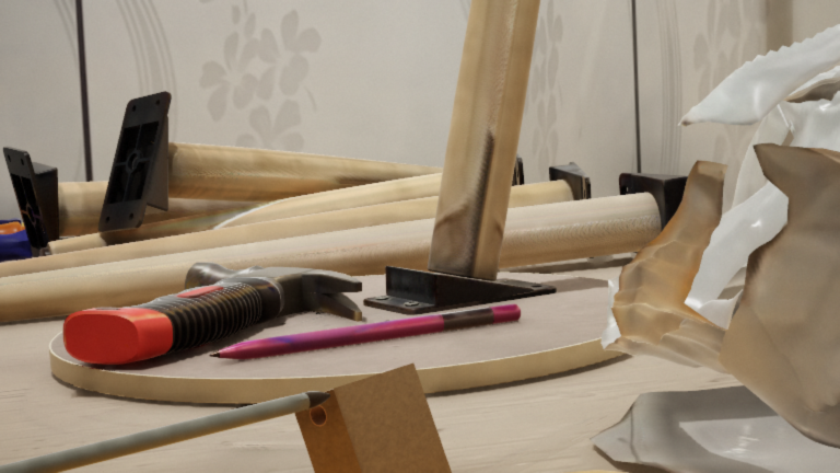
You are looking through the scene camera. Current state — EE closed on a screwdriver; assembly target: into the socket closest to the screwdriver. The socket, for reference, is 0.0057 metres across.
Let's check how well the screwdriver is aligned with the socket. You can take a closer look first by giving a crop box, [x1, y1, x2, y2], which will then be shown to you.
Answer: [270, 330, 380, 440]
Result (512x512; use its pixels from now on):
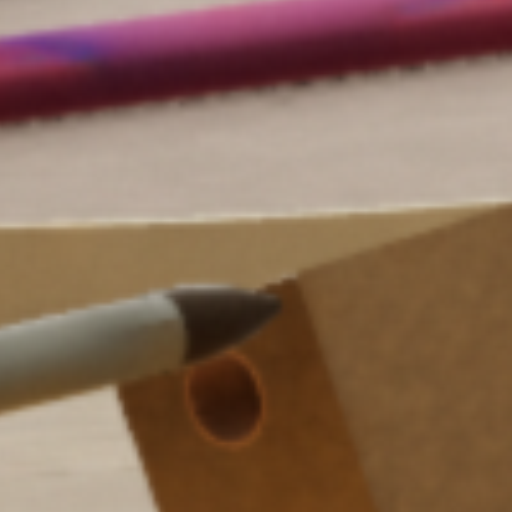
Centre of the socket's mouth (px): (225, 397)
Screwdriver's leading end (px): (274, 304)
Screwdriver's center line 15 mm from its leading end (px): (99, 347)
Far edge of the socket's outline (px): (192, 408)
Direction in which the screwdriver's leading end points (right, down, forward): [0.66, -0.10, 0.74]
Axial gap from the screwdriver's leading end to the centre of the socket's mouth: 2.2 mm
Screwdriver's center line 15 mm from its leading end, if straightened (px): (117, 355)
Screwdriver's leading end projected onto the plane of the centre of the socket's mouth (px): (296, 297)

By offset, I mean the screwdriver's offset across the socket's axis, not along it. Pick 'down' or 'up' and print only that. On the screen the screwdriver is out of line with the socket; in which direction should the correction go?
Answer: down

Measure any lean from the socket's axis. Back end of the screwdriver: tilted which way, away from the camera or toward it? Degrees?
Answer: Away from the camera, 5°

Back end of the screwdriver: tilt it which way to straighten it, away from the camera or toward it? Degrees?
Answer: Toward the camera, 5°

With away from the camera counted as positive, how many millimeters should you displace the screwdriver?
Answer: 8.1 mm

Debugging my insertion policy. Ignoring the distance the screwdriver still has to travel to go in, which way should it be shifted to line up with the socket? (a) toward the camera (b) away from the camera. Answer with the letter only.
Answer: b

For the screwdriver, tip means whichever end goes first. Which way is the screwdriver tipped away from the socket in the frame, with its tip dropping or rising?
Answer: dropping
